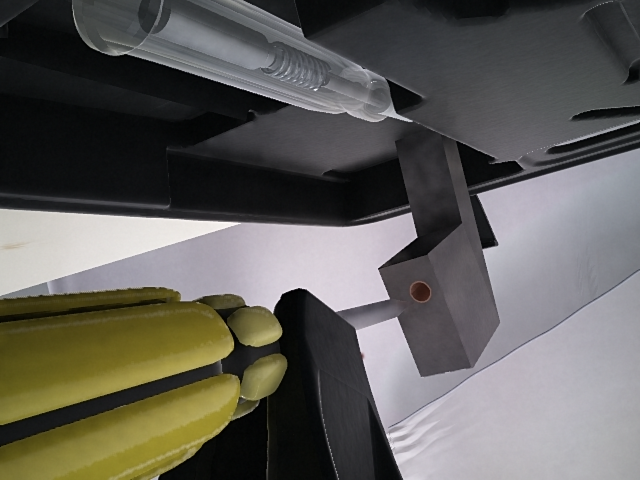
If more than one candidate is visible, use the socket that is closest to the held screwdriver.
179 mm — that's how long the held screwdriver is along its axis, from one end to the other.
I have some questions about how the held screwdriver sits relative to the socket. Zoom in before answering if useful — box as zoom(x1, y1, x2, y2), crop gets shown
zoom(350, 250, 470, 370)
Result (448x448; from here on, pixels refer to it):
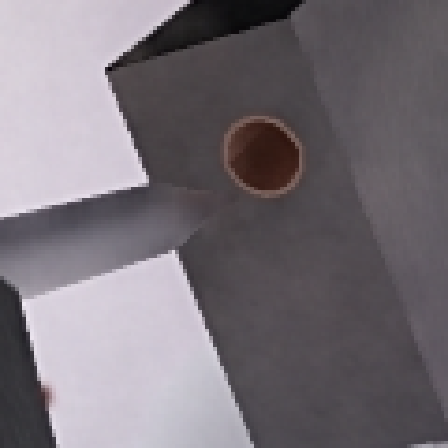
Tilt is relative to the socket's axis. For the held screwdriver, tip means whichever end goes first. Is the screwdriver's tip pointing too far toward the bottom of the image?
Yes
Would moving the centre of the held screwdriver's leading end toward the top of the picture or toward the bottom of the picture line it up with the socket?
Up
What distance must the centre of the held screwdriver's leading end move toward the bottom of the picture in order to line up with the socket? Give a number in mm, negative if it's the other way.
-2
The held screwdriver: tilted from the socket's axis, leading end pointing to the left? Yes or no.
Yes
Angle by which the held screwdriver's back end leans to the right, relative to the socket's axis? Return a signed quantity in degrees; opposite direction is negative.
3
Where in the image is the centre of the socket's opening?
[262, 156]
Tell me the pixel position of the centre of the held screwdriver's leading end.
[204, 204]
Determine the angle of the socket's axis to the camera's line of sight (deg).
28°
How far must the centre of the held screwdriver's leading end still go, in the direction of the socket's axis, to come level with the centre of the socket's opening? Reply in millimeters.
6 mm
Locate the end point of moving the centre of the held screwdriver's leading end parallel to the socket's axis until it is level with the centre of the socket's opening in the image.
[232, 177]
